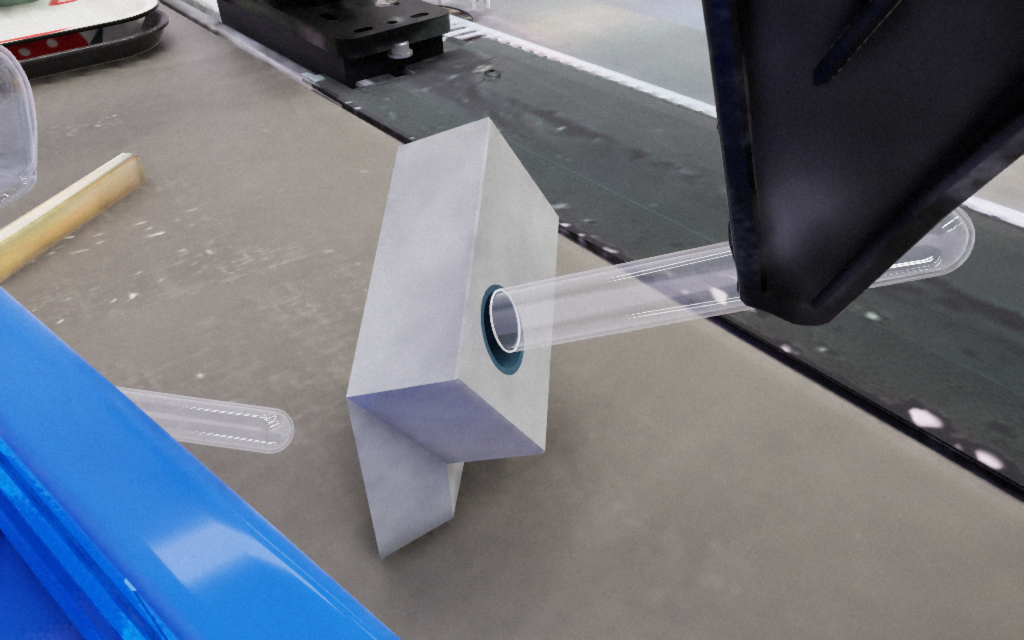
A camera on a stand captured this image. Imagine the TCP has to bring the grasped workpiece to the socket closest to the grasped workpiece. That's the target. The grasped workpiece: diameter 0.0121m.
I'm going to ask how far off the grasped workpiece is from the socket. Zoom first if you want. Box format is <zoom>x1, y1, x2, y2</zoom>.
<zoom>370, 170, 740, 540</zoom>
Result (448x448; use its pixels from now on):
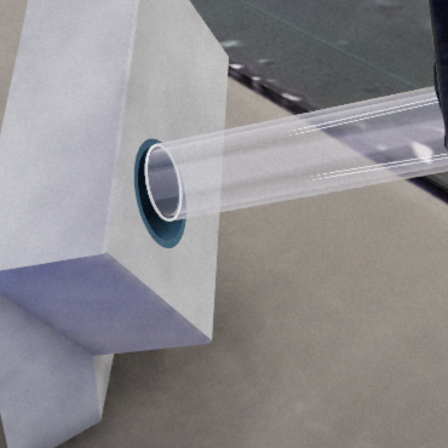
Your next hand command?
Move the grasped workpiece 2 mm toward the bottom of the picture and 4 mm to the far side. Then push it straight in.
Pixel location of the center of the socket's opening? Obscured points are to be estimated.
[161, 193]
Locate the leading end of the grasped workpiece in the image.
[163, 182]
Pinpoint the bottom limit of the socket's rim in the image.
[170, 240]
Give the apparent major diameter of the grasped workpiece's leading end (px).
79 px
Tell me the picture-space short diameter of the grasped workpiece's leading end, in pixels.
33 px
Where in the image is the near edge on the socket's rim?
[139, 197]
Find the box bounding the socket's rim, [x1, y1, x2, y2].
[138, 146, 183, 240]
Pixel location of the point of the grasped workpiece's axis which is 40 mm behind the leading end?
[425, 131]
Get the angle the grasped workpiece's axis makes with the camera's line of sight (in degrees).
65.1°
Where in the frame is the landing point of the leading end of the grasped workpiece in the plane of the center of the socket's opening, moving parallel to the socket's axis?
[147, 185]
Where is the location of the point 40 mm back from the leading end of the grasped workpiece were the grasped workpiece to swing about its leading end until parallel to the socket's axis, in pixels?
[424, 131]
